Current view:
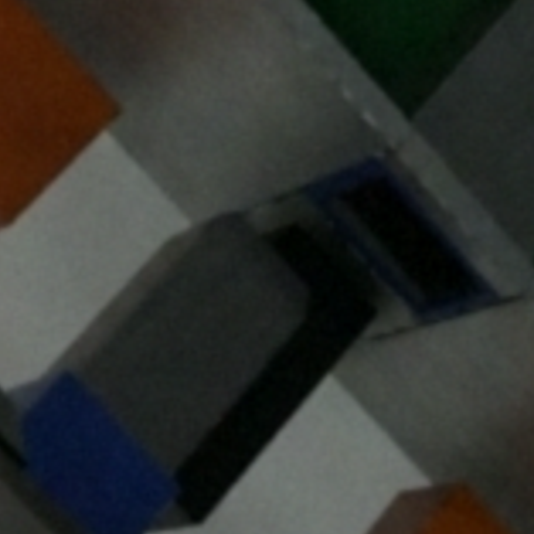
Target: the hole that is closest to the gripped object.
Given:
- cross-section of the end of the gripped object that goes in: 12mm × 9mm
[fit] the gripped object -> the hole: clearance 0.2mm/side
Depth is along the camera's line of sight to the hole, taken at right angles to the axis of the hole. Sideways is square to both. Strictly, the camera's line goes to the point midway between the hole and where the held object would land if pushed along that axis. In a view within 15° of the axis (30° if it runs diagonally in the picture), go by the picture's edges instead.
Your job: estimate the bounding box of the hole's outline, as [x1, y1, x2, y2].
[324, 178, 478, 307]
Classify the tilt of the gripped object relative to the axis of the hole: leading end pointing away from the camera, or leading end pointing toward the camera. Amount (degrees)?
Away, 2°
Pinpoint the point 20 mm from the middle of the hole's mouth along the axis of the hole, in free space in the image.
x=266, y=400
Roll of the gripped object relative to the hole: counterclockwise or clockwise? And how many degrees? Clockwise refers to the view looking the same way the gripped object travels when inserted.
Clockwise, 1°
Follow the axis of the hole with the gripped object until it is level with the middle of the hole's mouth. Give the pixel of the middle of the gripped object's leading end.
x=312, y=193
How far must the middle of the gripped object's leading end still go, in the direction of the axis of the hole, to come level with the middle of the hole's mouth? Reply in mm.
8.6 mm
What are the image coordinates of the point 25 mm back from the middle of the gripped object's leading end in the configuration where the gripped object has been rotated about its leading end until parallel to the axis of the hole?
x=75, y=455
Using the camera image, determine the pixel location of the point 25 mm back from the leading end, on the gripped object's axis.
x=80, y=454
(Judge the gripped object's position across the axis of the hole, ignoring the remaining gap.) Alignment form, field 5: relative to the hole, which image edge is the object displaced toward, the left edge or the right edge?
Left edge
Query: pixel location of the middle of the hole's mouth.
x=400, y=245
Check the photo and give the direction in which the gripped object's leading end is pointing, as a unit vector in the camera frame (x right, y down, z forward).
[0.55, -0.68, 0.48]
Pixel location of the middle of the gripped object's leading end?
x=255, y=256
